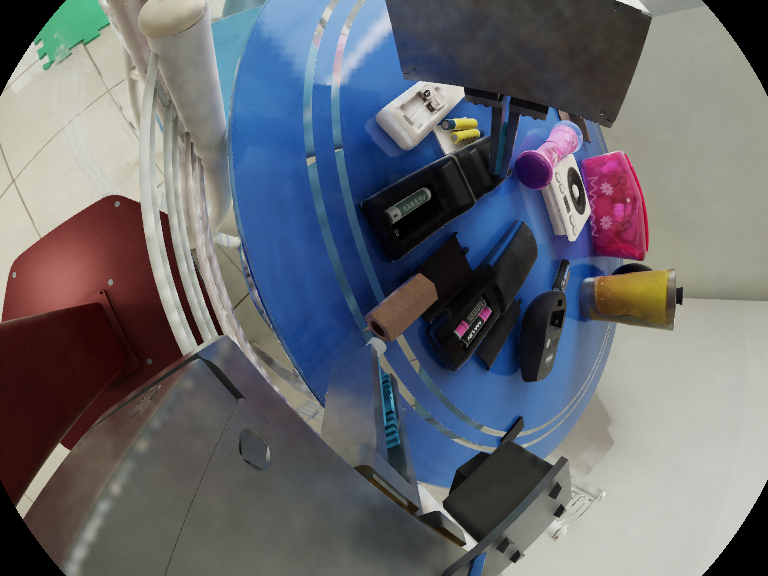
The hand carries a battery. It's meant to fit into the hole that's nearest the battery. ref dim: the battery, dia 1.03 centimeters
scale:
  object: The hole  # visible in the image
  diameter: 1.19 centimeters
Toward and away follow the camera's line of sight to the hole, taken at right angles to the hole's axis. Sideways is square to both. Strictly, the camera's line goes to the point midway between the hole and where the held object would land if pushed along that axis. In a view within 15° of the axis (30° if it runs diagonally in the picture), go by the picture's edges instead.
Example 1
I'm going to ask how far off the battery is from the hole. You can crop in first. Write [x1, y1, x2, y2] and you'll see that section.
[340, 280, 440, 380]
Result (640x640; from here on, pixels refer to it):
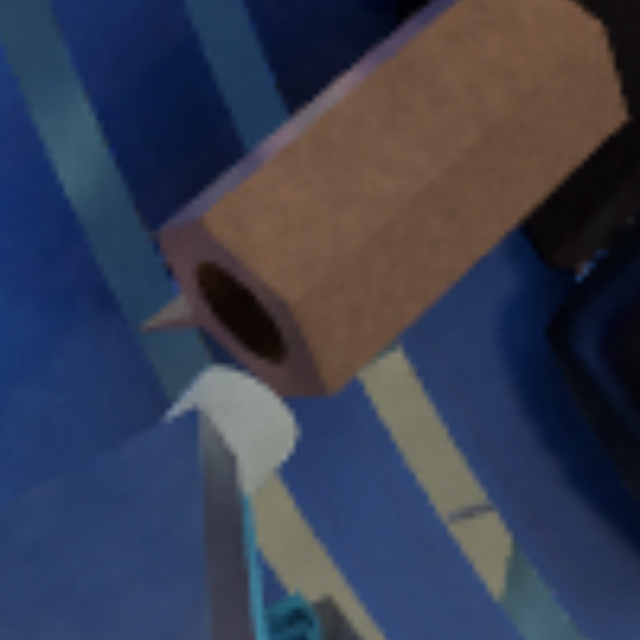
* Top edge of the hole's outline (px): (196, 265)
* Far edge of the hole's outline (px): (225, 328)
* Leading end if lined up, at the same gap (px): (193, 354)
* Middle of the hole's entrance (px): (240, 313)
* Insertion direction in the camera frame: [0.70, -0.57, 0.43]
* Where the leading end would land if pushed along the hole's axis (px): (303, 357)
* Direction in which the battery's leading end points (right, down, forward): [0.52, -0.58, 0.63]
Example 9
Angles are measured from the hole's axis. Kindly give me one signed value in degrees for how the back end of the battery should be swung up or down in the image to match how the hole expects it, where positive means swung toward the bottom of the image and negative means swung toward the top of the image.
-8°
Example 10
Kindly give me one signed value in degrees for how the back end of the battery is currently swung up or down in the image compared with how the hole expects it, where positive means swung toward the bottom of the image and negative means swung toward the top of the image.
+8°
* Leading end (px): (255, 399)
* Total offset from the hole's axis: 8.2 mm
